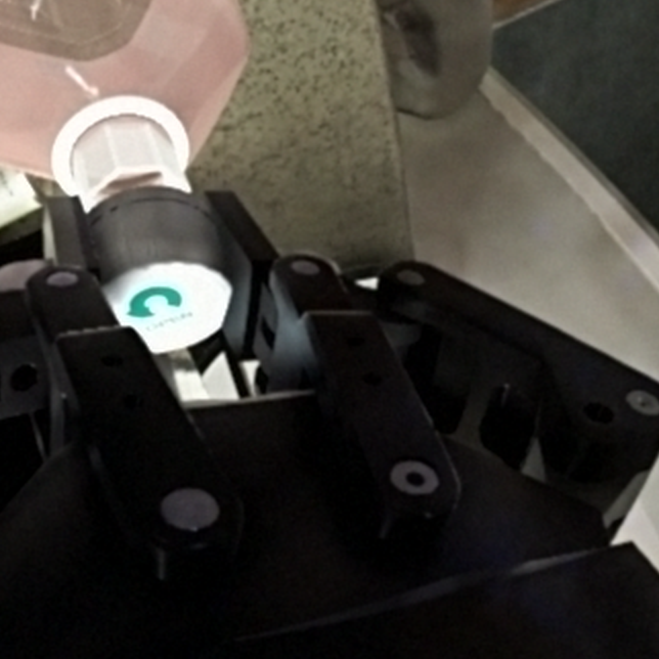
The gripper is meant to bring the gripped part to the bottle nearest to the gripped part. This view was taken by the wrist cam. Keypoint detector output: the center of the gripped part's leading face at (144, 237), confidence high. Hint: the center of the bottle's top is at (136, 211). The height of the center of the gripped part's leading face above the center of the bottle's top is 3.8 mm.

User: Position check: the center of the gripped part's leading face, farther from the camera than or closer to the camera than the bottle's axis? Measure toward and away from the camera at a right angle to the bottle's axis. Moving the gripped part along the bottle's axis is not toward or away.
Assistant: farther

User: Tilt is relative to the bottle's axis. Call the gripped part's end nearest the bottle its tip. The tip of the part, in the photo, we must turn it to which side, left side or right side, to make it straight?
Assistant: left

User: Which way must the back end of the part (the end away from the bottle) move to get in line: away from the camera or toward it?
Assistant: Toward it

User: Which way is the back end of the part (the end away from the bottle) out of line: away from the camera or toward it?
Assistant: Away from the camera

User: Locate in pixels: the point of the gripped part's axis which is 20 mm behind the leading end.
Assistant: (158, 309)

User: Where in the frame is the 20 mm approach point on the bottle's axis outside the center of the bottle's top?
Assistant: (155, 273)

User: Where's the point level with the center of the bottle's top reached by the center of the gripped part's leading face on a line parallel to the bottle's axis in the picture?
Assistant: (141, 226)
